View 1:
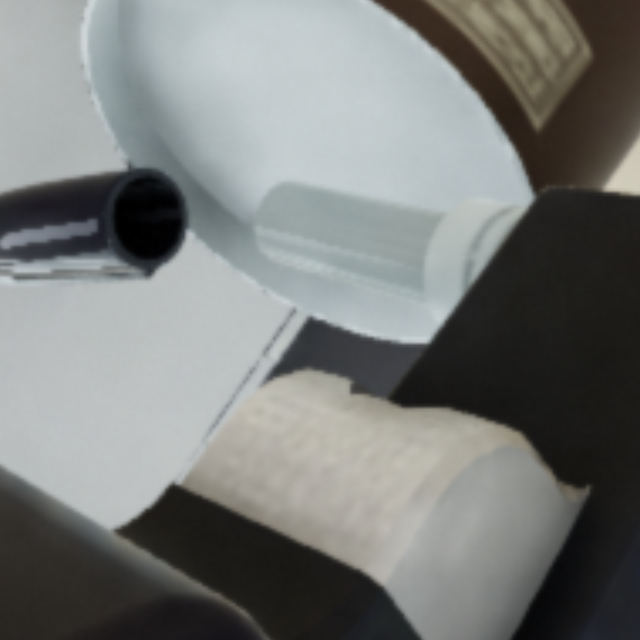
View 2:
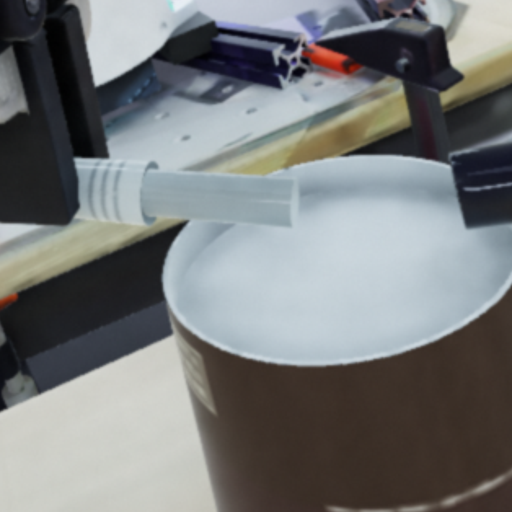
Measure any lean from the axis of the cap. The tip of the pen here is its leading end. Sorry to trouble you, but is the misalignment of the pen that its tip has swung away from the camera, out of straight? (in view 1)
Yes
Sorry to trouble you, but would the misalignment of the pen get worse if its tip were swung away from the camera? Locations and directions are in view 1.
Yes
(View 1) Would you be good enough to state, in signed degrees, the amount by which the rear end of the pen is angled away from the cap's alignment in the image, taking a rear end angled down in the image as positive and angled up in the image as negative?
+12.4°
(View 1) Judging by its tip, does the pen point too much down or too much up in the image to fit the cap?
up
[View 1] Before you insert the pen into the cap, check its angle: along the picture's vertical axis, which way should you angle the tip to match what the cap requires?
Down
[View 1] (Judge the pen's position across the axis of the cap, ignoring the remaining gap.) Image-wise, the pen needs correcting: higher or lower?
Higher
